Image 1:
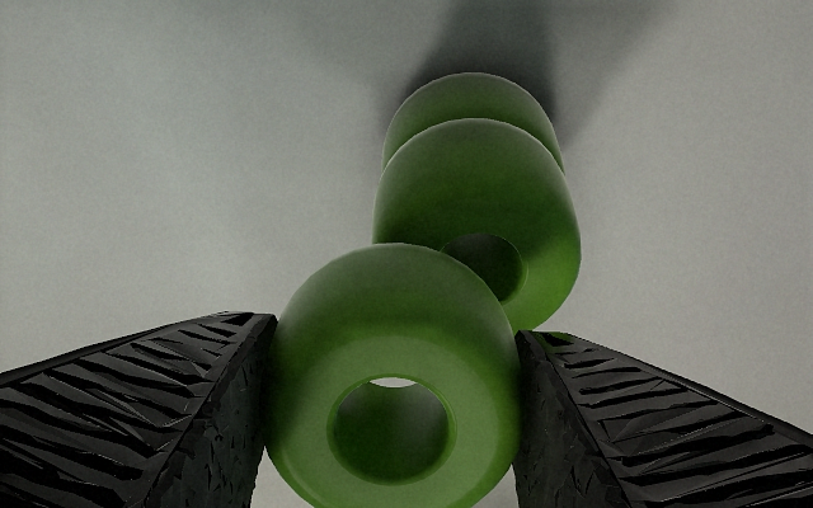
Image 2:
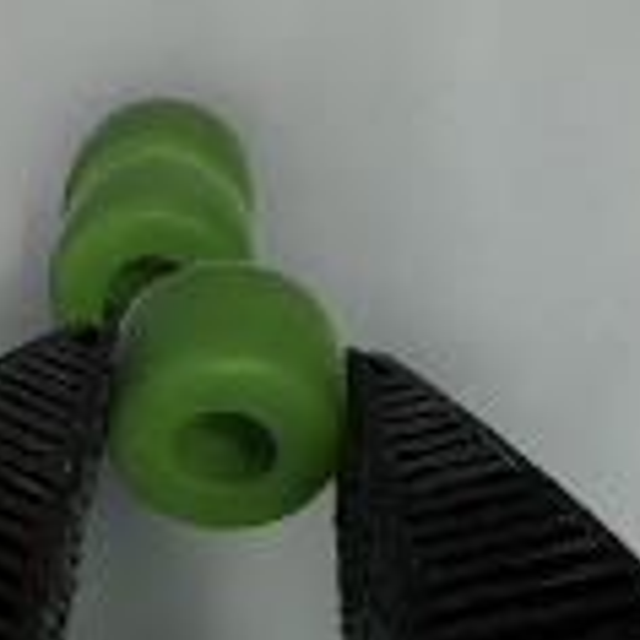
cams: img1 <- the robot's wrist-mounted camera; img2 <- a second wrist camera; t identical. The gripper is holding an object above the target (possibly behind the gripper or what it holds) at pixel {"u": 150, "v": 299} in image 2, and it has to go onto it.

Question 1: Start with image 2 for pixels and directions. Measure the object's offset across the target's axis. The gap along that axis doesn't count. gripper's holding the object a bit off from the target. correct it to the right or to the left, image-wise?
to the left
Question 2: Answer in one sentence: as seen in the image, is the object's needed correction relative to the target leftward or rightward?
Its needed correction is leftward.
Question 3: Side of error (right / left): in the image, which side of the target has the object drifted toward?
Right
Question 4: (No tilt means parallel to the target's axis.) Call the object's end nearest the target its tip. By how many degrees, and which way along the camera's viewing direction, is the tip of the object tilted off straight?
12.6° toward the camera
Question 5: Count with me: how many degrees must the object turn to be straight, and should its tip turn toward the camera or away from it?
12.6 degrees, away from the camera.
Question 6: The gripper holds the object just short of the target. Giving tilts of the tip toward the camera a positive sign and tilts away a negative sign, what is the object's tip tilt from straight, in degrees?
+12.6°
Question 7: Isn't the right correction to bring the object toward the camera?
No
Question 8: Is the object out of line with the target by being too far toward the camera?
Yes
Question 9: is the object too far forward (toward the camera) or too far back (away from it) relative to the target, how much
too far forward, 1.9 mm
